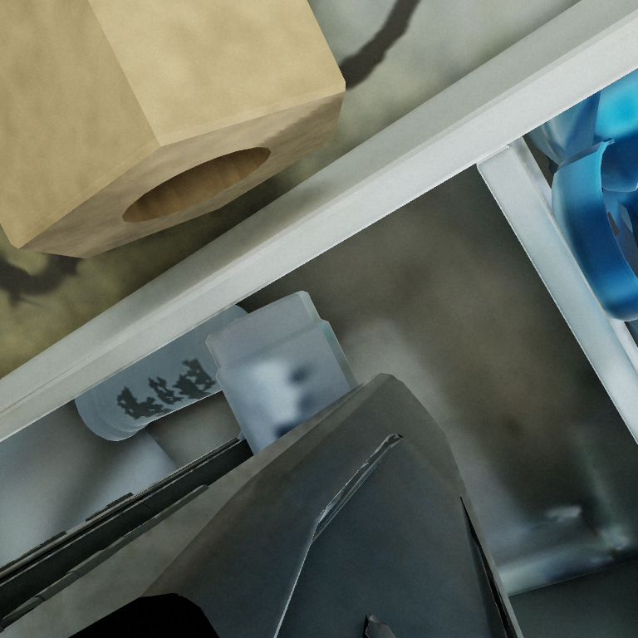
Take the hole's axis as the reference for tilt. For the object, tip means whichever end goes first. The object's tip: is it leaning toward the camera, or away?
away
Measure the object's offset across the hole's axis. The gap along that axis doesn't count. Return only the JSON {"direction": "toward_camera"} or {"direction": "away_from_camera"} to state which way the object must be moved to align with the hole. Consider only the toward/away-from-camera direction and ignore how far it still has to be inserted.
{"direction": "toward_camera"}
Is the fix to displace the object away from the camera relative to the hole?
No
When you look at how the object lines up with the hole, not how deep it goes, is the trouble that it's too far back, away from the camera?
Yes
